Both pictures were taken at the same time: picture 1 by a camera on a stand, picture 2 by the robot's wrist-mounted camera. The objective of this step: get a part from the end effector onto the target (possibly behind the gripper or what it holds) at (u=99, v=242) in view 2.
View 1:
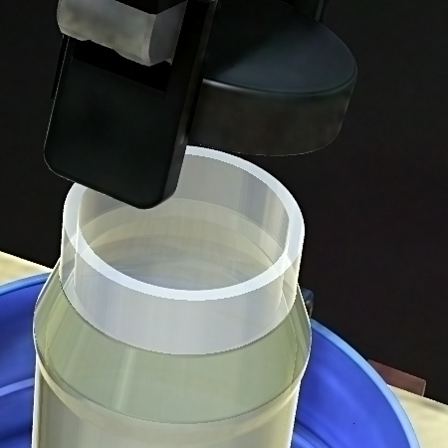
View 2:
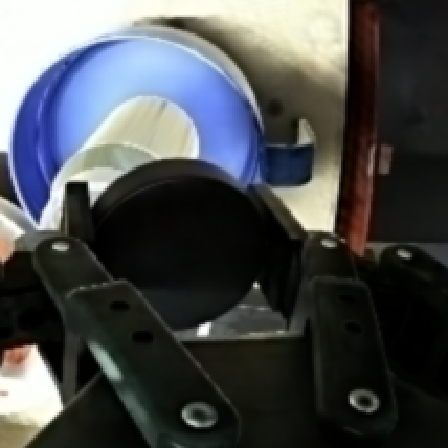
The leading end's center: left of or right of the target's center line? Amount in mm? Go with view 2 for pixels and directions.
right, 19.2 mm

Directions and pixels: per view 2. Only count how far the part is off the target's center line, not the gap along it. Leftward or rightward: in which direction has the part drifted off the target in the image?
Rightward

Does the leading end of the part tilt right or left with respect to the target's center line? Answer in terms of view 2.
left

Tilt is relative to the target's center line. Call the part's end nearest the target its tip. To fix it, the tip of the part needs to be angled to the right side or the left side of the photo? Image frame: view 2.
It needs to be angled to the right side.

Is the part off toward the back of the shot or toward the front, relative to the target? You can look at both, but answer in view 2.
Toward the front

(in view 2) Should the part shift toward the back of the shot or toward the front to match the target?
Toward the back
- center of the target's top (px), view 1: (184, 219)
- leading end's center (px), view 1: (201, 86)
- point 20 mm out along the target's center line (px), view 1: (194, 124)
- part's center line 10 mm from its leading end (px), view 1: (217, 34)
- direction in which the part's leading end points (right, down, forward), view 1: [-0.30, 0.85, 0.44]
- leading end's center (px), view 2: (171, 239)
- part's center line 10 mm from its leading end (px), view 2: (177, 259)
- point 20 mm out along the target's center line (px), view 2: (82, 275)
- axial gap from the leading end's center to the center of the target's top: 9.7 mm
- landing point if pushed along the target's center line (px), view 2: (175, 224)
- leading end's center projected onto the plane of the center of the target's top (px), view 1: (196, 130)

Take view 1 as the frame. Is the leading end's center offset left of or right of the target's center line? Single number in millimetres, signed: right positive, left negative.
0.5
